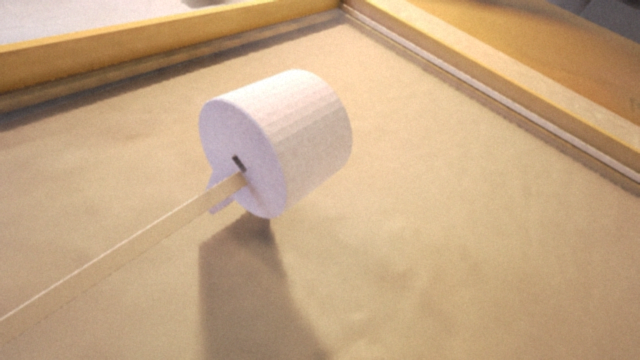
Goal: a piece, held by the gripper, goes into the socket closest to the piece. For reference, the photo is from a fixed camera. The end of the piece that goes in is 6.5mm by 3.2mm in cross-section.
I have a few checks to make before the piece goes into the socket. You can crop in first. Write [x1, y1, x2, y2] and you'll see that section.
[180, 150, 280, 250]
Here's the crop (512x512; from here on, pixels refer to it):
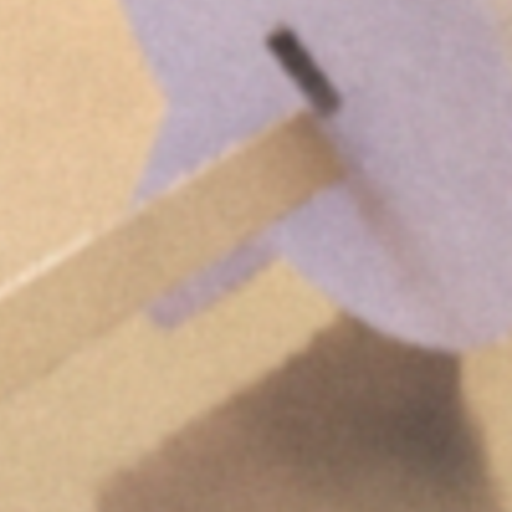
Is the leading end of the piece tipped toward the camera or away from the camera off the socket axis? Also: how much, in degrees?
5.8 degrees toward
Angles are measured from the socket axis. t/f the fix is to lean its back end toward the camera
true
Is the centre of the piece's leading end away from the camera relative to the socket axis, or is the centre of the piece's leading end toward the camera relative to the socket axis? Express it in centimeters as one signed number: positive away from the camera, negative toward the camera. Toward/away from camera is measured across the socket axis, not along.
0.27
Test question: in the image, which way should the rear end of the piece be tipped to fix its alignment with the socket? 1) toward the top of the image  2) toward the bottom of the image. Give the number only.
1
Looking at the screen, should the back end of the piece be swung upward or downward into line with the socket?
upward
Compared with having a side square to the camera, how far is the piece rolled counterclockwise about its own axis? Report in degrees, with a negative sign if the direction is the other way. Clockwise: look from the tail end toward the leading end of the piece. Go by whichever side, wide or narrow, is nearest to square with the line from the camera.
-2.2
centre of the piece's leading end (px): (320, 141)
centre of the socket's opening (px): (303, 71)
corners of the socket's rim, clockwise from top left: (280, 16), (344, 102), (326, 124), (264, 40)
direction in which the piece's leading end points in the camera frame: [0.66, -0.53, 0.53]
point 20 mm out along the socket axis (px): (48, 214)
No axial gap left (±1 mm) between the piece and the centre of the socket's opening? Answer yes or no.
yes
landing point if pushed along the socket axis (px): (325, 138)
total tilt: 6.3 degrees
